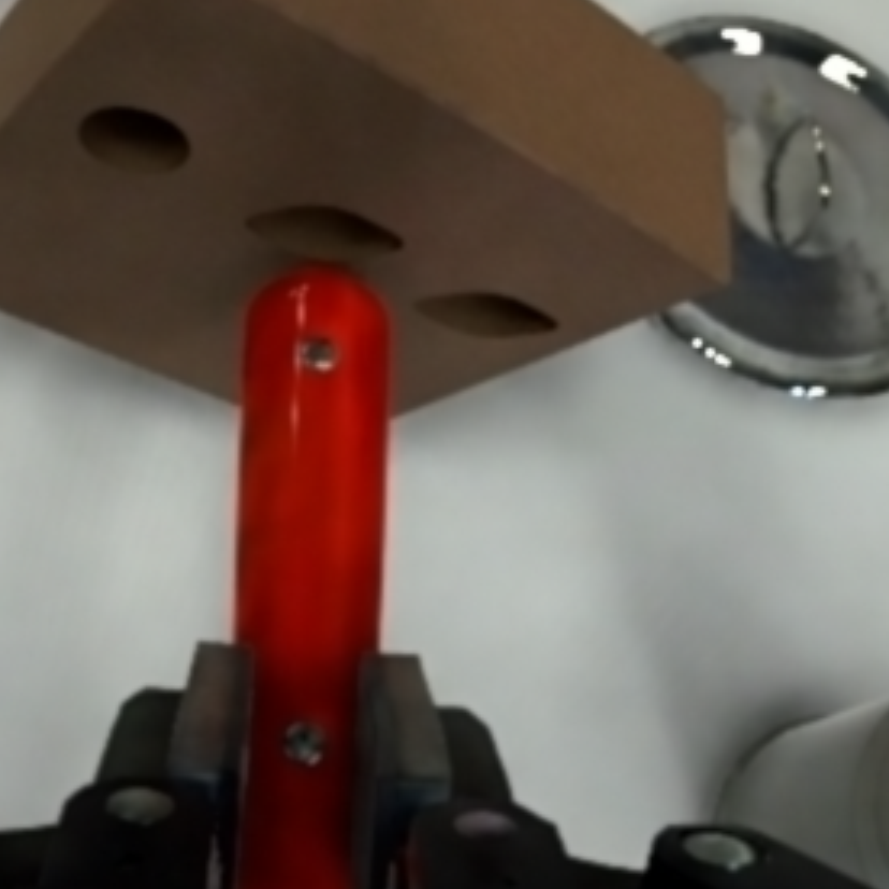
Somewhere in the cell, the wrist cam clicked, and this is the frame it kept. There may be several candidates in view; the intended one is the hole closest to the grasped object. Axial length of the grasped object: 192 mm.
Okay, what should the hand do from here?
Tilt the grasped object's back end 5.5° left and 6.4° farther from the camera, pivoting on its leading end. Shift the grasped object 8.8 mm closer to the camera. Then slide it straight in.
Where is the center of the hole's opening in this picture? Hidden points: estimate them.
(324, 233)
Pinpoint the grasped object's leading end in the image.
(319, 275)
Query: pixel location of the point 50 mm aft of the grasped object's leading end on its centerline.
(307, 618)
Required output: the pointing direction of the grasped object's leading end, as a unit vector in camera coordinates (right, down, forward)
[0.05, -0.89, 0.45]
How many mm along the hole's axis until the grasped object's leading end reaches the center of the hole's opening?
1.4 mm
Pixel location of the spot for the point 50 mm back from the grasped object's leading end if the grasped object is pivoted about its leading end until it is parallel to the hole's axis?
(265, 627)
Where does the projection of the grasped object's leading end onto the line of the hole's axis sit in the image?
(322, 242)
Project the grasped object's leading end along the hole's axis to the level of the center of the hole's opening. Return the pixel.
(320, 266)
